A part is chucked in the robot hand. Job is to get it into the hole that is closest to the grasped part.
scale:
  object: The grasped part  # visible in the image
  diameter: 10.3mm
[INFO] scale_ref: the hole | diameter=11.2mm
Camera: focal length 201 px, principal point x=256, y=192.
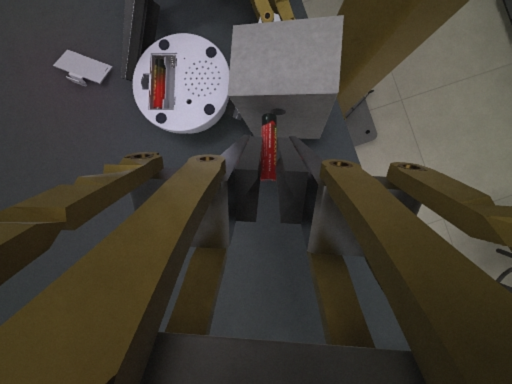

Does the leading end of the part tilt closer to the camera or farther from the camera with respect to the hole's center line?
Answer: farther
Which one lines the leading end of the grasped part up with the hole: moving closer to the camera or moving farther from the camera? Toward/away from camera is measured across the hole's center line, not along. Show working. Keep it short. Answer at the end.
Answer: Leading end at x=269, y=115, hole at x=277, y=111
Gap along the axis ≈ 5.8 mm
Pushed straight in, it lands at x=269, y=106
Its miss has a component of 4.9 px closer to the camera
Scale that way ≈ 0.64 px/mm
Offset = 4.9 / 0.64 = 7.7 mm
Final answer: farther
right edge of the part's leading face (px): x=276, y=115
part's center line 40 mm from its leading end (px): x=268, y=173
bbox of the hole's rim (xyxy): [270, 108, 285, 115]
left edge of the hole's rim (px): x=270, y=111
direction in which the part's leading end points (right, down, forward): [0.02, -0.99, 0.11]
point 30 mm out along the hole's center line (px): x=274, y=154
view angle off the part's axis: 63°
